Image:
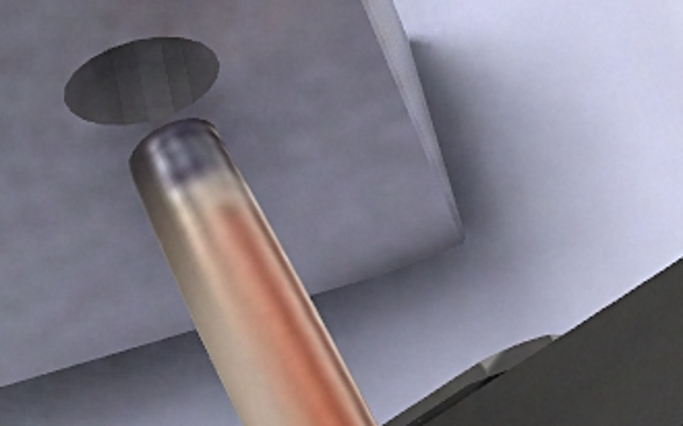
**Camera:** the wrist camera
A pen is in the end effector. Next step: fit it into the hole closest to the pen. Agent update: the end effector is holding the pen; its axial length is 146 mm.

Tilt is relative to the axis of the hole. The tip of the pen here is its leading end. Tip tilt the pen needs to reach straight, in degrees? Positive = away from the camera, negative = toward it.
-7°
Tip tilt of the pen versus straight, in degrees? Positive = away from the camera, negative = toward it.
+7°
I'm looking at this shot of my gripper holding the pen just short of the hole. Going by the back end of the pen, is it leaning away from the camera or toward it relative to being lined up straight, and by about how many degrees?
Toward the camera, 7°
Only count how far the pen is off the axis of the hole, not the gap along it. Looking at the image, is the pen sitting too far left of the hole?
No
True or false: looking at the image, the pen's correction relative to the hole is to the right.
False
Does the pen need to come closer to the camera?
Yes.
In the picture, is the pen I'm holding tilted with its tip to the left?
Yes
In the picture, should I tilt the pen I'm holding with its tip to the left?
No
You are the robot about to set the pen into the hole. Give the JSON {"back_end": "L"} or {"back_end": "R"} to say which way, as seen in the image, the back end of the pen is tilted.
{"back_end": "R"}
